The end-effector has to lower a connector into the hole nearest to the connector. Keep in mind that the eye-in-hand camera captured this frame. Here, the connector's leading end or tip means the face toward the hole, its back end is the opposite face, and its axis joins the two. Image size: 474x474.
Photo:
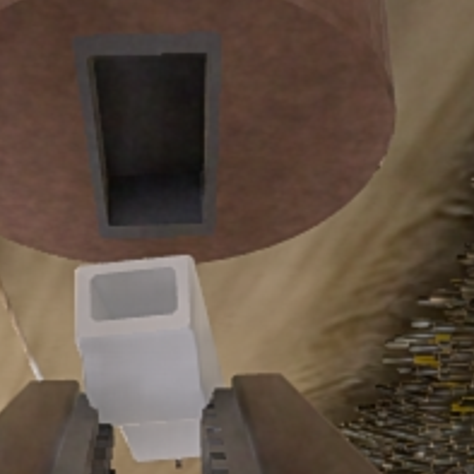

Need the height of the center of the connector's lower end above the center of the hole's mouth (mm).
19.5 mm

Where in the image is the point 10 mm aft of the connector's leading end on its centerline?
(162, 435)

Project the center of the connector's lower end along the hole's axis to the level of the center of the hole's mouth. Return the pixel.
(154, 152)

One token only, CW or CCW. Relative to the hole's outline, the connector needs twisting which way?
CW

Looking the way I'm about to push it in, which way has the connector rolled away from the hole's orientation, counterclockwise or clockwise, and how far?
Counterclockwise, 8°.

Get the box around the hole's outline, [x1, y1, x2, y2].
[85, 52, 210, 226]

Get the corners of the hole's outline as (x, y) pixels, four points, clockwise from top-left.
(85, 56), (210, 52), (206, 223), (107, 226)

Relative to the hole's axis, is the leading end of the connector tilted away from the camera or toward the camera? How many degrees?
away, 3°

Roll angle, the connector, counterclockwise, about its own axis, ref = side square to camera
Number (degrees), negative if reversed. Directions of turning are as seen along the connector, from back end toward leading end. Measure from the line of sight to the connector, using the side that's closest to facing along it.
9

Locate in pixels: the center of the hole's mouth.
(153, 149)

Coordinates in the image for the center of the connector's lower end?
(159, 336)

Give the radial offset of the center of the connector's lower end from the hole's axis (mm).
0.5 mm
